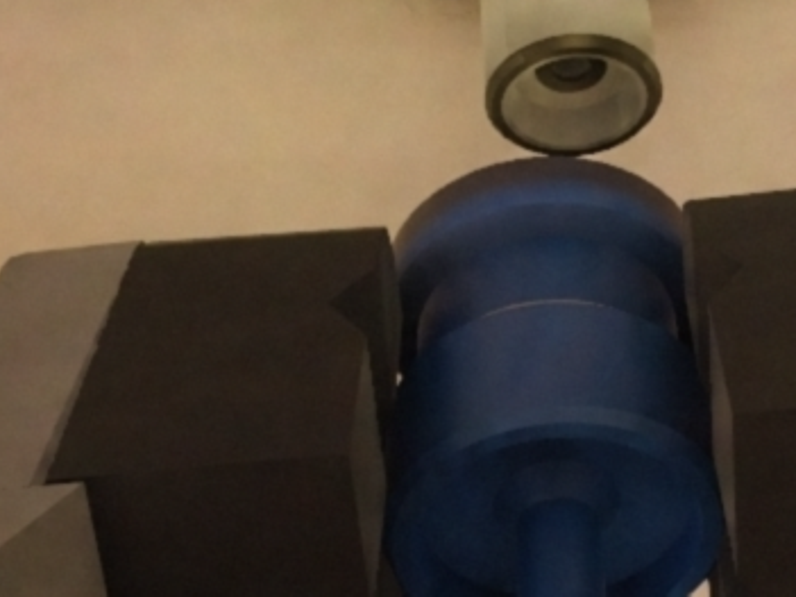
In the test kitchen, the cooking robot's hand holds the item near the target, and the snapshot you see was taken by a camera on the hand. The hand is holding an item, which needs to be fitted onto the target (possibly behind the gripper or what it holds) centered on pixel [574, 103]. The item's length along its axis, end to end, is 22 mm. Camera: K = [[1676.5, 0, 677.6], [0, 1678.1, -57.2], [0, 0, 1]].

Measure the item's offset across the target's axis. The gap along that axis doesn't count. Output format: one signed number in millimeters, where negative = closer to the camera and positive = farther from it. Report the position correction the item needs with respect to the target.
-4
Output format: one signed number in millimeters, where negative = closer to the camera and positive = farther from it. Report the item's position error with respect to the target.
4
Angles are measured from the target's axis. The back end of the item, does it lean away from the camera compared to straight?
No
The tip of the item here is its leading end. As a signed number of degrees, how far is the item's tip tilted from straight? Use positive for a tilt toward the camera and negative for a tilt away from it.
-13°
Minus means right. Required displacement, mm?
-2 mm
